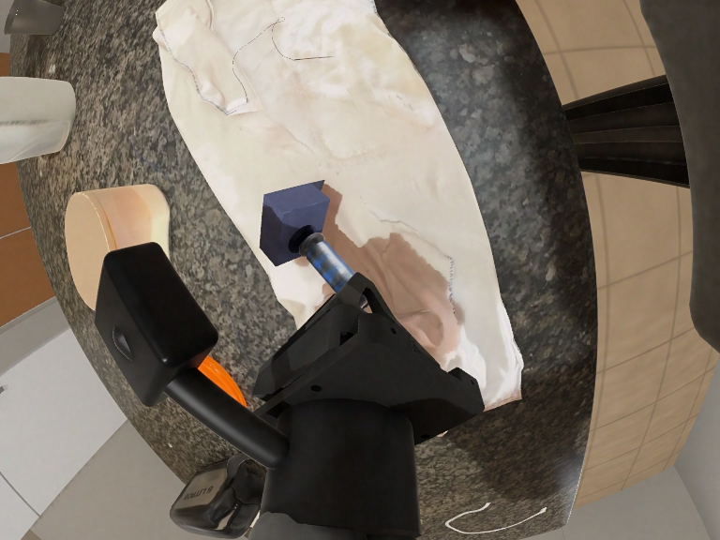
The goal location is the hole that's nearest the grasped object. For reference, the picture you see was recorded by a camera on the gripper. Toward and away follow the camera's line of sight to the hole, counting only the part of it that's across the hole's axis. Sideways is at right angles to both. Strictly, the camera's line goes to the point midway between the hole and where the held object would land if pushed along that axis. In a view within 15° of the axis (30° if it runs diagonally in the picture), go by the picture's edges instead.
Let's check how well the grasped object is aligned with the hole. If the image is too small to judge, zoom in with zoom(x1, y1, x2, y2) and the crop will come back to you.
zoom(260, 180, 410, 330)
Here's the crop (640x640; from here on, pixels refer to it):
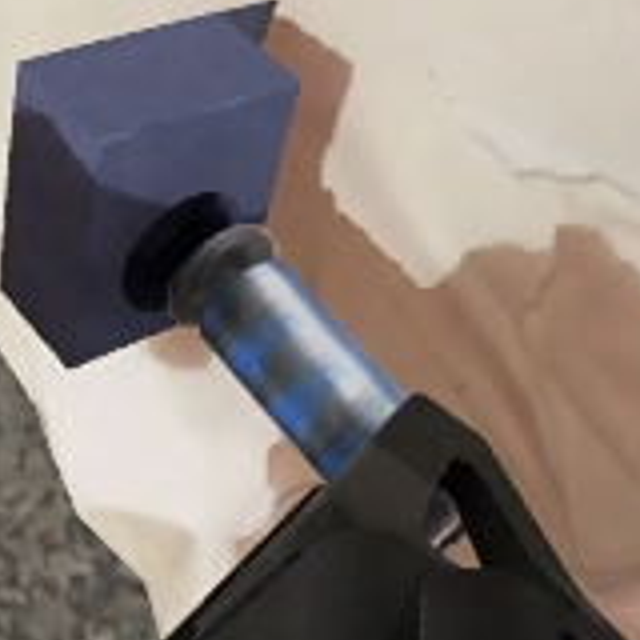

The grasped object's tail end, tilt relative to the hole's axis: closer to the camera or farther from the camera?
farther

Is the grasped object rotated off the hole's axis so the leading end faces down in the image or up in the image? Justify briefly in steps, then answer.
Leading end at (213, 267)
50 mm back along its center line: (415, 495)
If it were straight, that would be at (421, 471)
The difference has a component of 21.5 px down in the image
At about 6.71 px/mm, that's 21.5 / 6.71 = 3.2 mm
Its tail end leans asin(3.2 / 50) = 4° that way, so its leading end points up in the image
Answer: up

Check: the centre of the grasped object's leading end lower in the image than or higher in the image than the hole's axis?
higher

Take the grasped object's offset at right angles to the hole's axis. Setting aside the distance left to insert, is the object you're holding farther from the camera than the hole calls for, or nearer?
Farther
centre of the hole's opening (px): (182, 253)
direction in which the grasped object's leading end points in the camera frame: [-0.66, -0.72, 0.23]
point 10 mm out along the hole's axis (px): (219, 290)
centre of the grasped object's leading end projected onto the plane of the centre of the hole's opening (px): (196, 249)
